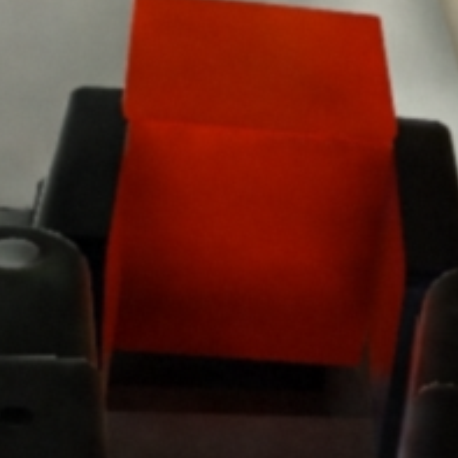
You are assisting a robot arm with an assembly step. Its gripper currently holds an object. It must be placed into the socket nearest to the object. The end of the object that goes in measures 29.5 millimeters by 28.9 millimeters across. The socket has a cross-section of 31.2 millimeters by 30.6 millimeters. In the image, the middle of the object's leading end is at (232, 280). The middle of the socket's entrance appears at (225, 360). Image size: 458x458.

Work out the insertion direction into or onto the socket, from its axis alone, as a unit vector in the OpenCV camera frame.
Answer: [-0.13, 0.97, 0.23]
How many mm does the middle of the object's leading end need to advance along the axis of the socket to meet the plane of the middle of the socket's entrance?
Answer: 9 mm
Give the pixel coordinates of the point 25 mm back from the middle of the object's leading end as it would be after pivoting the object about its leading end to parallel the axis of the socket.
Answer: (253, 75)
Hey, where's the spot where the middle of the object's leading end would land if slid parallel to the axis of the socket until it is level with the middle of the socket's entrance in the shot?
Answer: (224, 351)
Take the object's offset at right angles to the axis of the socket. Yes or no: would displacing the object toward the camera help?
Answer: Yes
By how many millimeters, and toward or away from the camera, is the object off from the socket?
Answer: 3 mm away from the camera.
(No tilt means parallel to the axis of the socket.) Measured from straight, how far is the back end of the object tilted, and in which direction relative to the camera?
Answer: 17°, toward the camera
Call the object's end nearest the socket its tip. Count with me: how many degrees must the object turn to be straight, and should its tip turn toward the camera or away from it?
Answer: 17 degrees, toward the camera.
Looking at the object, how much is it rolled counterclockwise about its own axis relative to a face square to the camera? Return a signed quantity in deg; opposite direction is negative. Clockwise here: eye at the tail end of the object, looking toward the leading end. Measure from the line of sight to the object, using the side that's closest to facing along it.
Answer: 5
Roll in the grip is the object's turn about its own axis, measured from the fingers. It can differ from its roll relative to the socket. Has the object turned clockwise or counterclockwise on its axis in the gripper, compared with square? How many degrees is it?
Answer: Counterclockwise, 2°
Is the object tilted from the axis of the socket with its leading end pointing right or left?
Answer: Left
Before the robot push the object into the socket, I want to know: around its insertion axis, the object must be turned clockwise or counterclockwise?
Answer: Counterclockwise
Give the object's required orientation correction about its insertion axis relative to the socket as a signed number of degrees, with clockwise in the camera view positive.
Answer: -4°
